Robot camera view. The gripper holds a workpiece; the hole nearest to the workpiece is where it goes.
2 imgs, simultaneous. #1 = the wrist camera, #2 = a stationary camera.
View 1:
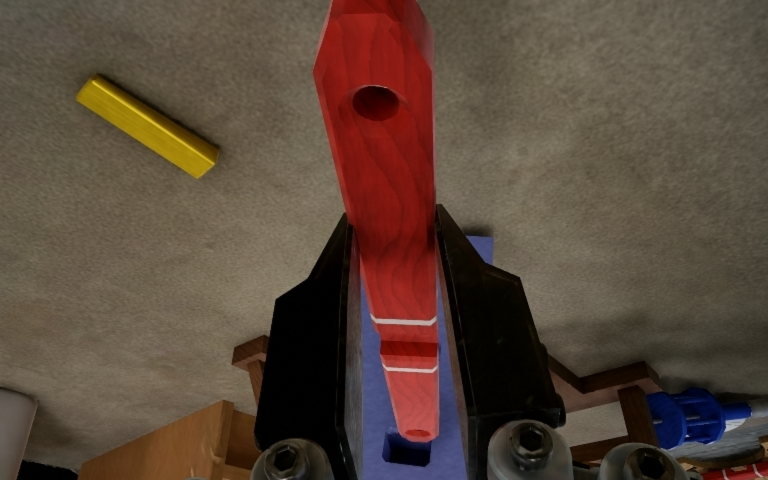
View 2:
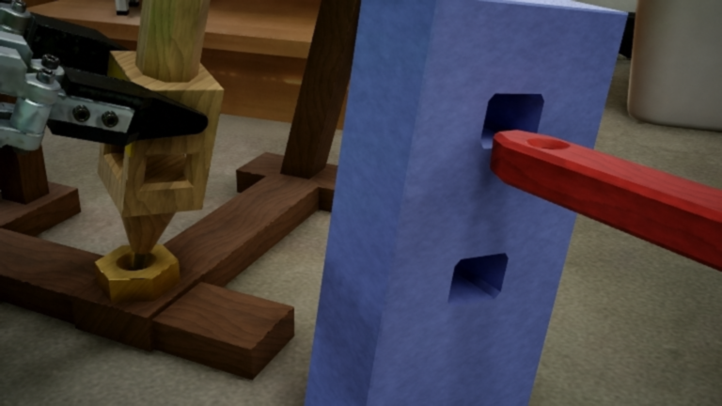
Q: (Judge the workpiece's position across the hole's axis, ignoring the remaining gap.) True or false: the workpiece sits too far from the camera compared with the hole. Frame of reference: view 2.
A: False
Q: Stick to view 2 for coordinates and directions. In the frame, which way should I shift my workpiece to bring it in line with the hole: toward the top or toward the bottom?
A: top
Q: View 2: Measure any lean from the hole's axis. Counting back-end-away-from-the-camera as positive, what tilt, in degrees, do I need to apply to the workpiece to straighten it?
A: 2 degrees
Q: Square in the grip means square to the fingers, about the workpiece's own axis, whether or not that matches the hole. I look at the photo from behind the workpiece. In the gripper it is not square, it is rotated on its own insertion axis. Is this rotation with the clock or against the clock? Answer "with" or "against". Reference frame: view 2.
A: with
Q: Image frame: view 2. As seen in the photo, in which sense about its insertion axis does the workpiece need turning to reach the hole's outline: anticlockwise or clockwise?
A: clockwise
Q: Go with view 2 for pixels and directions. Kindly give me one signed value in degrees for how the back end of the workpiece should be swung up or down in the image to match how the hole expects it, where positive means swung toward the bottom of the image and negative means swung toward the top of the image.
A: +3°
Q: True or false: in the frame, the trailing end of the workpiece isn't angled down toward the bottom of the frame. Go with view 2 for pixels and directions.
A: True
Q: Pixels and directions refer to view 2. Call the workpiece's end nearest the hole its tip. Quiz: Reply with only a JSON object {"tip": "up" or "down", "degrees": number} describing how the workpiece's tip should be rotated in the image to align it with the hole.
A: {"tip": "up", "degrees": 3}
